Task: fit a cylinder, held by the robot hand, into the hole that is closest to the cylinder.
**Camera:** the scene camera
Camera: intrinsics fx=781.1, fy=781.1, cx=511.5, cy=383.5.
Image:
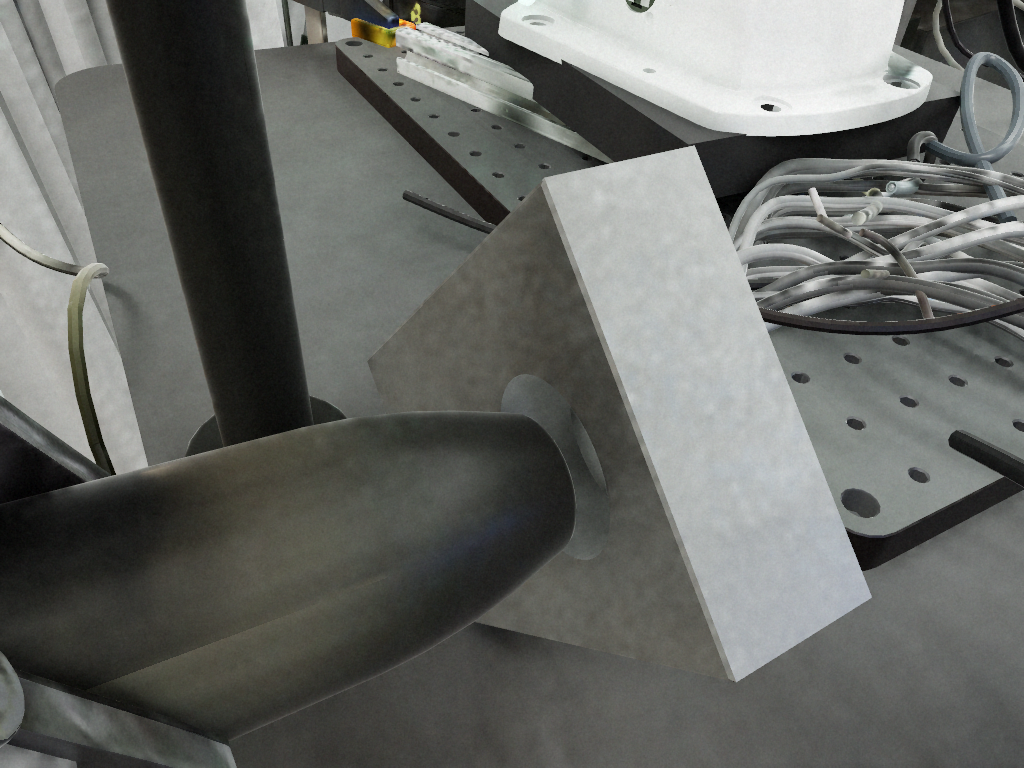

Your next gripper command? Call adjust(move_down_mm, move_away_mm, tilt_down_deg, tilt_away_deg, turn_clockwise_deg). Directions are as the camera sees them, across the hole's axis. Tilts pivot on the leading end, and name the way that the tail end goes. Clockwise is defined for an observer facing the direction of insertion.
adjust(-1.4, -1.5, 3, 4, 0)
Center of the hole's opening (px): (550, 467)
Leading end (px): (539, 480)
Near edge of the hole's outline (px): (594, 448)
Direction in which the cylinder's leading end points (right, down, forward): [0.85, -0.22, 0.48]
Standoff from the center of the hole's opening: 2.2 mm
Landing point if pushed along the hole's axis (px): (550, 476)
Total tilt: 5°
